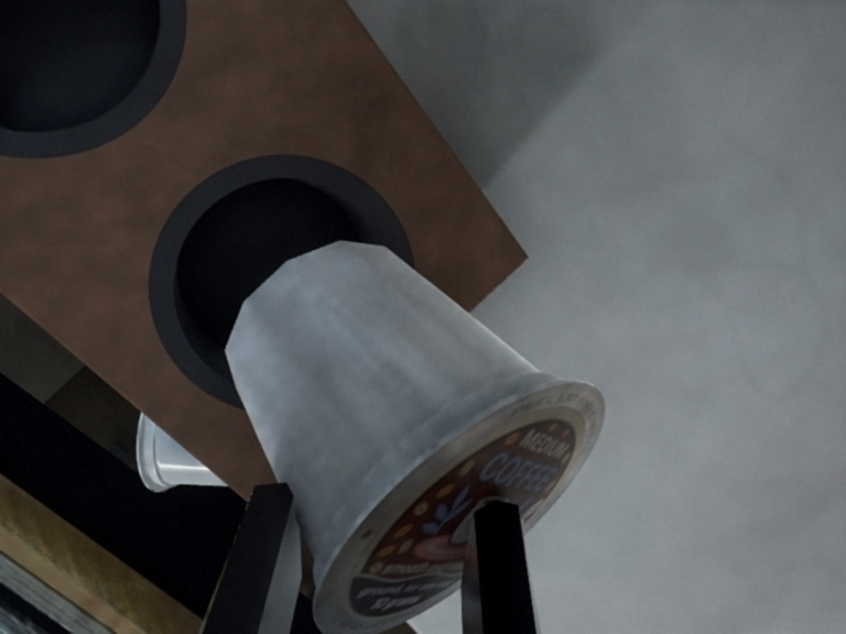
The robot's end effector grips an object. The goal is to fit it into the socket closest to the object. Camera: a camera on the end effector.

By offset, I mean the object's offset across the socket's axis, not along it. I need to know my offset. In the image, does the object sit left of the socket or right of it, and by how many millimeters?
Right of it, 2.8 mm
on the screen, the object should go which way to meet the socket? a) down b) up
b
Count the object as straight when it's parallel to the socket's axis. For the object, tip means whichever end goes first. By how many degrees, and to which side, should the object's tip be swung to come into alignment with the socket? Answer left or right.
18 degrees, right
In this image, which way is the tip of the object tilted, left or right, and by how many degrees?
Left, 18 degrees
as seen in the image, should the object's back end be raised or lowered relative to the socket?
it should be raised.
